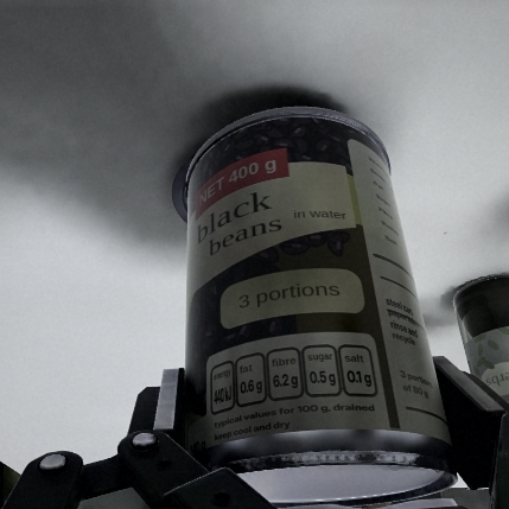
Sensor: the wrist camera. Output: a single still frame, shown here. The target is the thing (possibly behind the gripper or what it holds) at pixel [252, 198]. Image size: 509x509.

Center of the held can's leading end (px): (286, 187)
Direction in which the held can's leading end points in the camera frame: [-0.02, -0.88, 0.48]
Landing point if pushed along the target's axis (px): (283, 163)
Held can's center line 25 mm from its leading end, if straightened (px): (291, 242)

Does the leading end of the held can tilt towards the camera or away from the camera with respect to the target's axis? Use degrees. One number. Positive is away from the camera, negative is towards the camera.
0

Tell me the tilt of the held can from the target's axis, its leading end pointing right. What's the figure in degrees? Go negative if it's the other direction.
0

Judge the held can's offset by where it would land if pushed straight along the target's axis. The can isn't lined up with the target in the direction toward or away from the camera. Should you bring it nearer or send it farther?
Farther

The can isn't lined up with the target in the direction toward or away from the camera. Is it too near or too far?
Too near
